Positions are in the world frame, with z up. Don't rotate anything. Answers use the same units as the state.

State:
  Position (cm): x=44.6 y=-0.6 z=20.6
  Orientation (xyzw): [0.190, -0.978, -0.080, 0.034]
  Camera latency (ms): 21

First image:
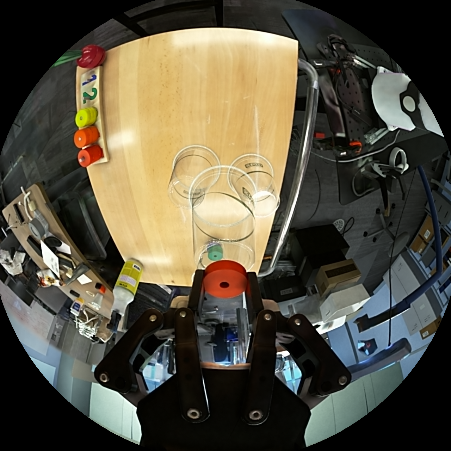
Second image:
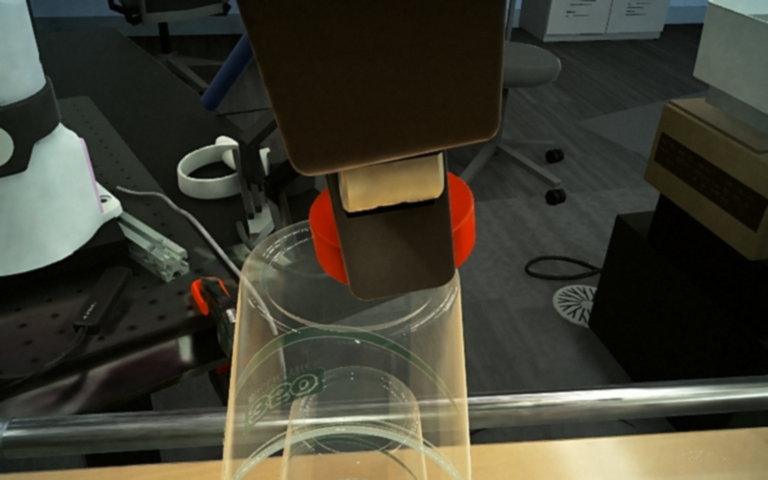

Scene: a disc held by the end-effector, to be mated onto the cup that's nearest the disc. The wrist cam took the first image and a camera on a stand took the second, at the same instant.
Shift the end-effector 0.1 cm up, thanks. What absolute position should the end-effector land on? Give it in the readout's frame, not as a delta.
x=44.6 y=-0.6 z=20.7
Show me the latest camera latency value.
21 ms
